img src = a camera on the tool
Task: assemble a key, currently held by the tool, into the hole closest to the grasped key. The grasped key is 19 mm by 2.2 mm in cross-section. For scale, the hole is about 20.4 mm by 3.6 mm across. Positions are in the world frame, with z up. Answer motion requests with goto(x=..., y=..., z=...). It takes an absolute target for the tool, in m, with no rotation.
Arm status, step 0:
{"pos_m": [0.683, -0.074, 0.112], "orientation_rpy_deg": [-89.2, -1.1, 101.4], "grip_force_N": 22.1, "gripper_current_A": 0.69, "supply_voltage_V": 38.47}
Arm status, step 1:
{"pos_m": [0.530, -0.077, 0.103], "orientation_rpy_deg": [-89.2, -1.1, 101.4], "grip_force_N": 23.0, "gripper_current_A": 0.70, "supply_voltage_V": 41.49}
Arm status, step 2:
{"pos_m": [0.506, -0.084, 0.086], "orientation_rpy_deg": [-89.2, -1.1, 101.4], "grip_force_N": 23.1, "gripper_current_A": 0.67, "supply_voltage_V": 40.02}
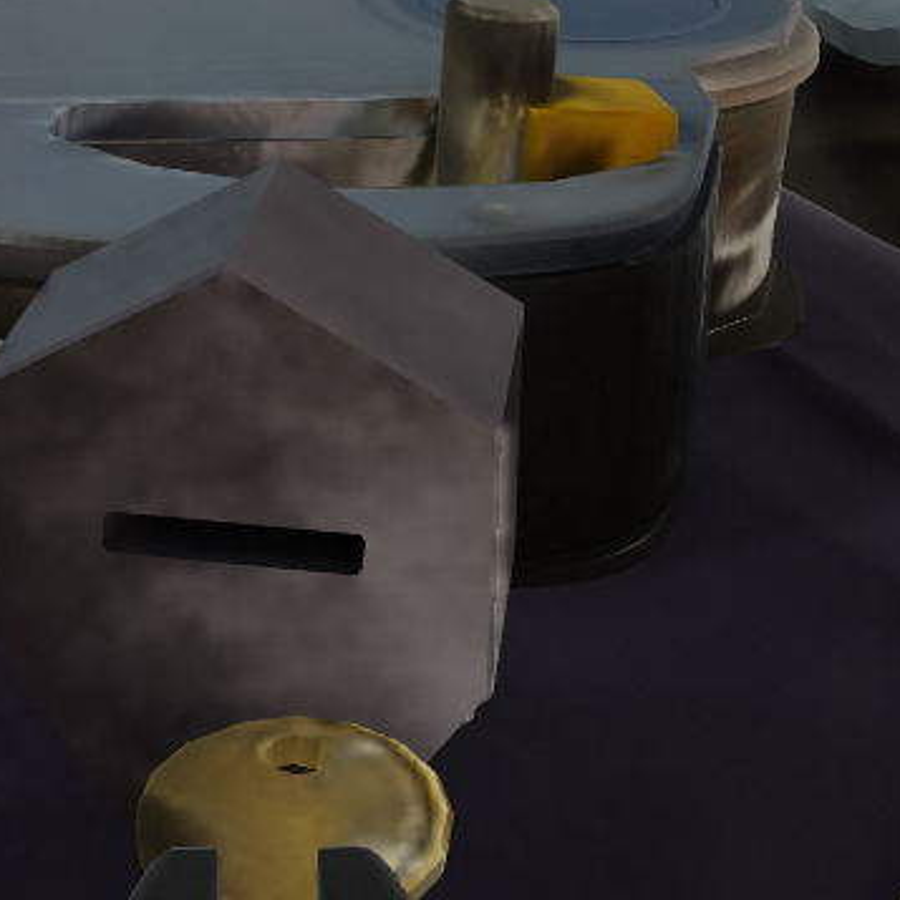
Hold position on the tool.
goto(x=0.506, y=-0.084, z=0.086)
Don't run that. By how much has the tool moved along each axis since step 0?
[-0.177, -0.010, -0.026]
